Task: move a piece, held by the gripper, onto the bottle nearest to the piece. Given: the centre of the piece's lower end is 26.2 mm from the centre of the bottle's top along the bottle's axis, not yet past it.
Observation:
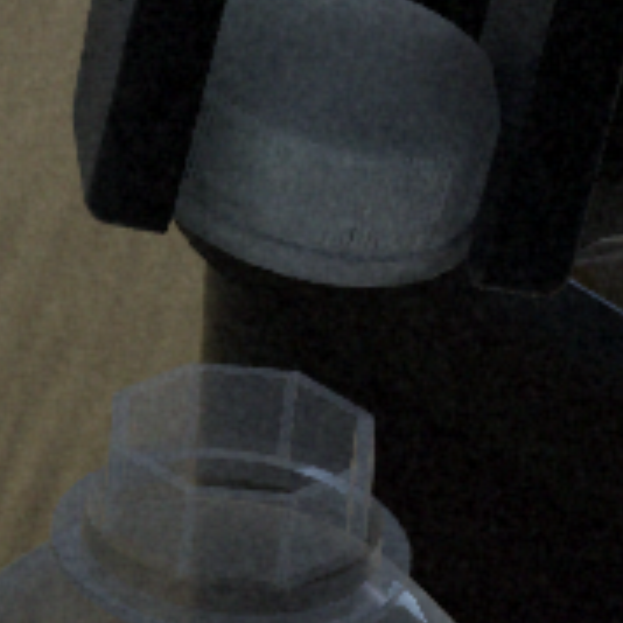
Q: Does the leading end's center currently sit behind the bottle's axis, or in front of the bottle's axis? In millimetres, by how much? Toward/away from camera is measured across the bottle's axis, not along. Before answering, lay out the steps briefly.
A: Leading end at (308, 185), bottle at (242, 431)
Gap along the axis ≈ 26.2 mm
Pushed straight on, it lands at (277, 462)
Its miss has a component of 27.1 px toward the viewer
Scale that way ≈ 6.0 px/mm
Offset = 27.1 / 6.0 = 4.5 mm
=> 4.5 mm in front
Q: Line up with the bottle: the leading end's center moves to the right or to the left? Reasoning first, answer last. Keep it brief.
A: Leading end at (308, 185), bottle at (242, 431)
Gap along the axis ≈ 26.2 mm
Pushed straight on, it lands at (277, 462)
Its miss has a component of 37.9 px to the right
Scale that way ≈ 11.98 px/mm
Offset = 37.9 / 11.98 = 3.2 mm
=> left
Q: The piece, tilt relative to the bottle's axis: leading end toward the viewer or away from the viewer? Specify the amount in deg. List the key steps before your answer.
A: If it were straight, the piece would be seen about 62° from end-on
It's seen about 59° from end-on
Its rear end leans 62 - 59 = 3° toward the viewer, so its leading end points away from the viewer
=> 3 degrees away
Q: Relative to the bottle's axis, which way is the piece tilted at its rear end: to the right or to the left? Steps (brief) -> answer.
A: Leading end at (308, 185)
10 mm back along its center line: (338, 84)
If it were straight, that would be at (320, 77)
The difference has a component of 18.3 px to the right
At about 12.41 px/mm, that's 18.3 / 12.41 = 1.5 mm
Its rear end leans asin(1.5 / 10) = 9° that way, so its leading end points to the left
=> right
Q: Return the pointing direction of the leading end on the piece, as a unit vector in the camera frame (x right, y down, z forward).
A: [-0.20, 0.81, 0.55]
